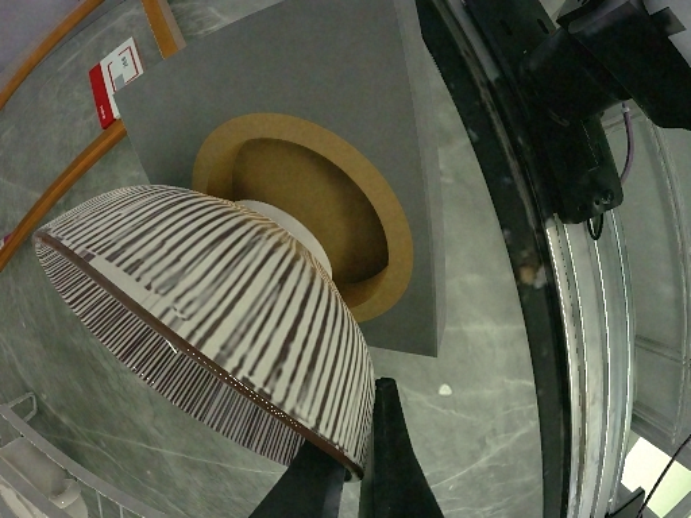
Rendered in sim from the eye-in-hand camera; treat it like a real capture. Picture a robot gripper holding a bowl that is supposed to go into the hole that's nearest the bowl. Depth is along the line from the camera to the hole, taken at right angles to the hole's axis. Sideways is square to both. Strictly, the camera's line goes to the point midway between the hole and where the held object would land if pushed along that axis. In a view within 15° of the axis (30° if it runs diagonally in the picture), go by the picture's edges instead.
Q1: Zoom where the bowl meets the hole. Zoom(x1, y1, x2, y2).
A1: zoom(80, 70, 480, 470)
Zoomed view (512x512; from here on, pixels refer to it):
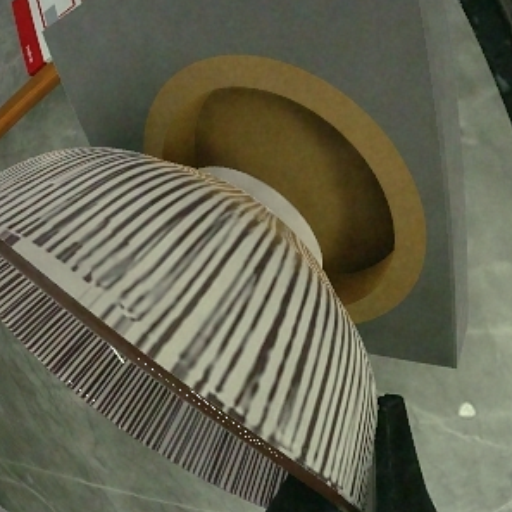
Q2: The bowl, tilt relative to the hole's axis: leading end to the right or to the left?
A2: left
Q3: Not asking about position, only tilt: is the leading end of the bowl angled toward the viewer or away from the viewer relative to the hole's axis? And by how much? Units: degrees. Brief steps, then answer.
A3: If it were straight, the bowl would be seen about 54° from end-on
It's seen about 55° from end-on
Its back end leans 55 - 54 = 1° away from the viewer, so its leading end points toward the viewer
Final answer: toward, 1°
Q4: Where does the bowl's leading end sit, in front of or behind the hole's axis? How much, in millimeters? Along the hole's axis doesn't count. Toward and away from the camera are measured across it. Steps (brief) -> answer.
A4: Leading end at (245, 237), hole at (264, 214)
Gap along the axis ≈ 4.9 mm
Pushed straight in, it lands at (254, 227)
Its miss has a component of 16.4 px away from the viewer
Scale that way ≈ 2.17 px/mm
Offset = 16.4 / 2.17 = 7.6 mm
Final answer: behind, 7.6 mm
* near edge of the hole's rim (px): (338, 130)
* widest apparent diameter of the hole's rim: 264 px
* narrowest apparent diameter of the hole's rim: 179 px
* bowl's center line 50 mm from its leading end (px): (142, 378)
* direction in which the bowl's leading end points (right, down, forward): [0.37, -0.66, 0.66]
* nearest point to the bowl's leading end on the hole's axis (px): (255, 224)
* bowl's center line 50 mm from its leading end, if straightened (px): (137, 373)
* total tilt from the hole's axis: 2°
